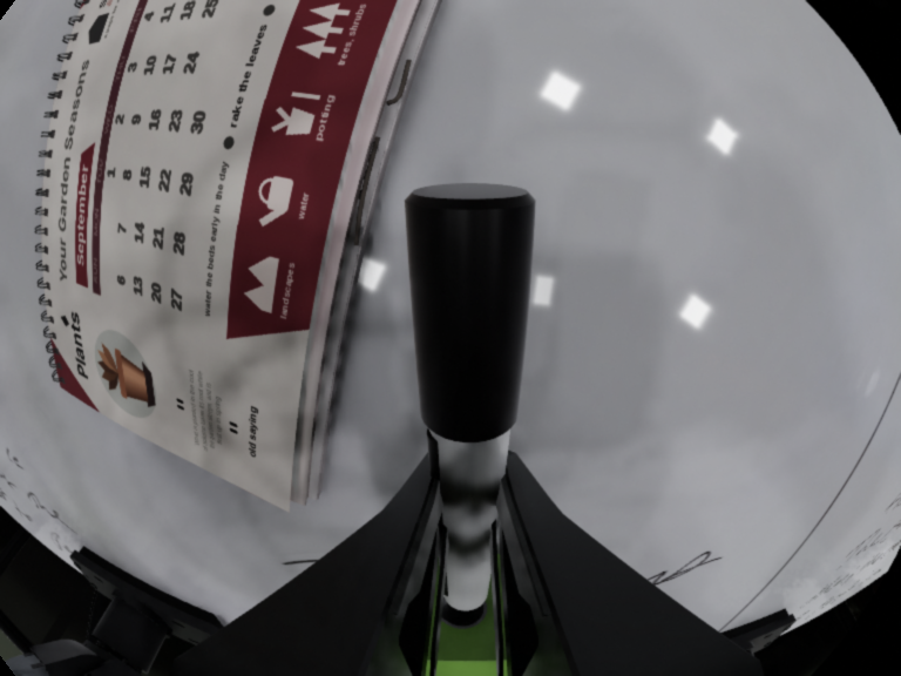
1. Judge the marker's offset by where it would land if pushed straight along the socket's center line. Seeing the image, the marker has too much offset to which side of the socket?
The right
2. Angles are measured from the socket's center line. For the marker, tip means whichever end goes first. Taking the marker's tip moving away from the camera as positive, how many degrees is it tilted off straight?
8.4°
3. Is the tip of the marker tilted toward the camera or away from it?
away
